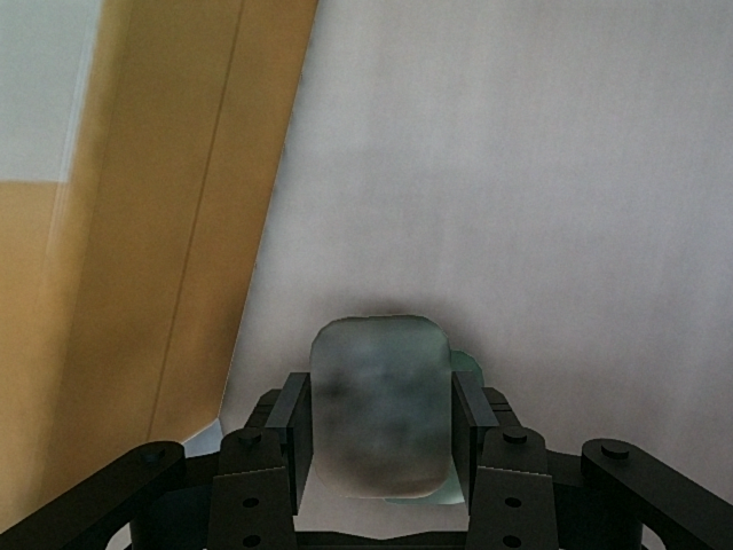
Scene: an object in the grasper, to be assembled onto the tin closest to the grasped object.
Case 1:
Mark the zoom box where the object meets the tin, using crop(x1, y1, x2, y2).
crop(140, 130, 560, 550)
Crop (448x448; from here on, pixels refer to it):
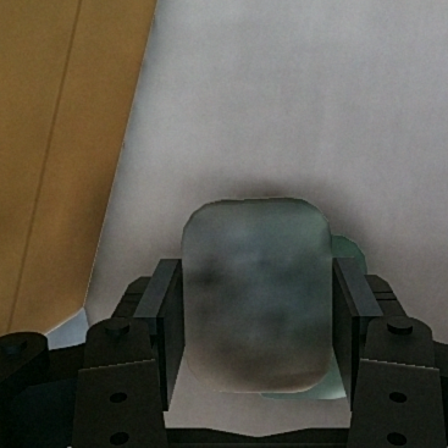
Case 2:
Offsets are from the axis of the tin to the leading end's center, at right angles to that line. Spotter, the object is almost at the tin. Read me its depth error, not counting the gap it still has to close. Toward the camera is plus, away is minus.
+18.8 mm
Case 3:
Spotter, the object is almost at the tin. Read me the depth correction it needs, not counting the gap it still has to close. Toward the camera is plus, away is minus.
-18.8 mm
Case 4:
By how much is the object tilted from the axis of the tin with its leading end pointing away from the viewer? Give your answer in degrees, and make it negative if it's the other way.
0.3
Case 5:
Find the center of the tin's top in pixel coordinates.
(304, 320)
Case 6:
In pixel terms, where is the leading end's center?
(257, 293)
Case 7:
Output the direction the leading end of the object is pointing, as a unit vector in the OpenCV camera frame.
[0.03, -0.14, 0.99]
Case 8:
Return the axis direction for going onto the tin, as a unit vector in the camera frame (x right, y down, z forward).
[0.01, -0.15, 0.99]
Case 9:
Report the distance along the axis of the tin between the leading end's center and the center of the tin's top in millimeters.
20.6 mm
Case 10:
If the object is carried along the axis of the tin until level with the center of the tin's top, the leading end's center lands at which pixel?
(256, 267)
